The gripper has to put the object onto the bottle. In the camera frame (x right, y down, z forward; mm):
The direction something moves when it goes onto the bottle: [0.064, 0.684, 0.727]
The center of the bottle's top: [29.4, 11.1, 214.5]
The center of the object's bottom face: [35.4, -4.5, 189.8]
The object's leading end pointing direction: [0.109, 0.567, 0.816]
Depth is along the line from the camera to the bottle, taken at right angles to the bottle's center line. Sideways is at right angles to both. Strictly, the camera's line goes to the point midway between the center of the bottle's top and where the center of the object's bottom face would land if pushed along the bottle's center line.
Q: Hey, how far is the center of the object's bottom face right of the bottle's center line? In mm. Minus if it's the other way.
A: 8.6

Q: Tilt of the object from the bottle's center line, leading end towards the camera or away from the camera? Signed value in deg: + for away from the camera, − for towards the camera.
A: 8.7

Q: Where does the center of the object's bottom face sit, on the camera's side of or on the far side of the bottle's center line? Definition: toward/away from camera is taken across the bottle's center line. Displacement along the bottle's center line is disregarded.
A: Camera's side

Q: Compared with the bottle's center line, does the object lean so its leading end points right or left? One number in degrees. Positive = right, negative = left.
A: 1.2
